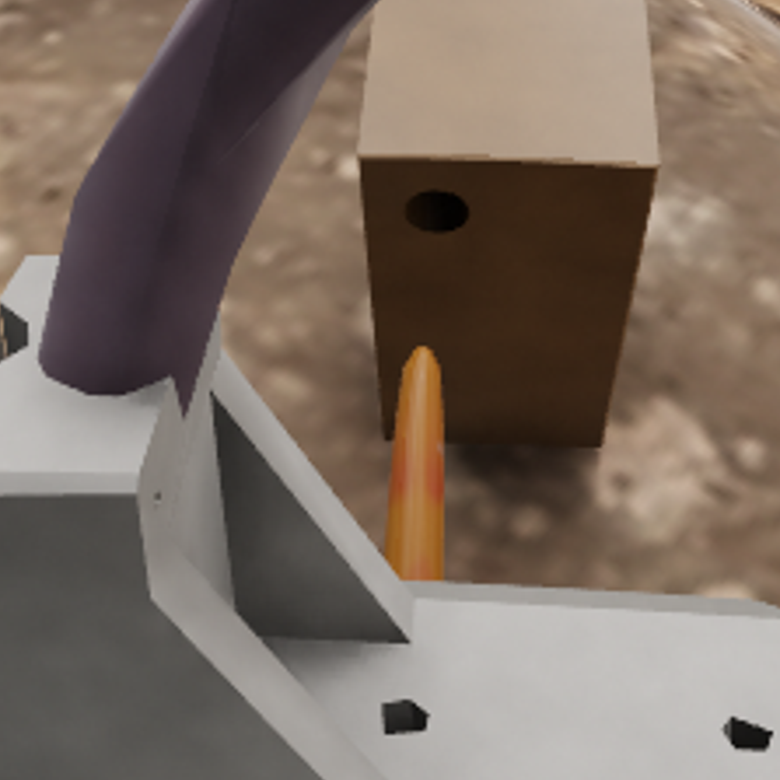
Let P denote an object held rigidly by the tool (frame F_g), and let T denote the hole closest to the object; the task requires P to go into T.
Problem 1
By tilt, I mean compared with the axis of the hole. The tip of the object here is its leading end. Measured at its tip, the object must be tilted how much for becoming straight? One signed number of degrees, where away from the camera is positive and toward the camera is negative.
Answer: +9°
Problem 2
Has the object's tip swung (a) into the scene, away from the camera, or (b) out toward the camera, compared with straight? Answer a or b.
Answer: b
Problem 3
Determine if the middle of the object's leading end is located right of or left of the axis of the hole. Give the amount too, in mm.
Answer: 1 mm left
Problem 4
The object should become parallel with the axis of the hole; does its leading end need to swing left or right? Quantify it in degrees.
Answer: 0 degrees
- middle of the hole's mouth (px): [436, 212]
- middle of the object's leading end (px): [422, 350]
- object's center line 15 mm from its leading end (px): [417, 463]
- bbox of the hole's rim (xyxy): [403, 190, 469, 232]
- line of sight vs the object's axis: 64 degrees
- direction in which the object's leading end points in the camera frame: [0.03, -0.98, 0.19]
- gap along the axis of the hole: 21 mm
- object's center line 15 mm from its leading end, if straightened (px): [416, 454]
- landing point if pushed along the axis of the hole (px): [430, 221]
